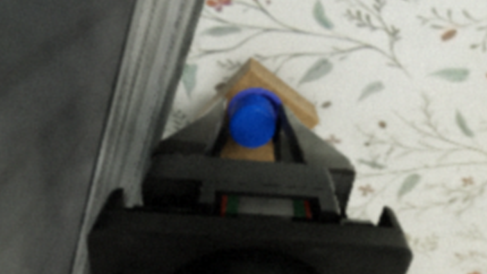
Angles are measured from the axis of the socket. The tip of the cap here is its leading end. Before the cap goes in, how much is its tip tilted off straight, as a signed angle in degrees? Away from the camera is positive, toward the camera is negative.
+6°
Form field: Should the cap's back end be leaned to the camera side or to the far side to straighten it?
The back end should be leaned 6° to the far side.
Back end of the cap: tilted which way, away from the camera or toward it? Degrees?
Toward the camera, 6°
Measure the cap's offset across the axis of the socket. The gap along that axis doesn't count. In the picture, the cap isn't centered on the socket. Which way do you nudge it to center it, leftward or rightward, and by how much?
Rightward, 2 mm
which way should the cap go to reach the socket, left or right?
right
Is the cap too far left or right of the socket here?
left
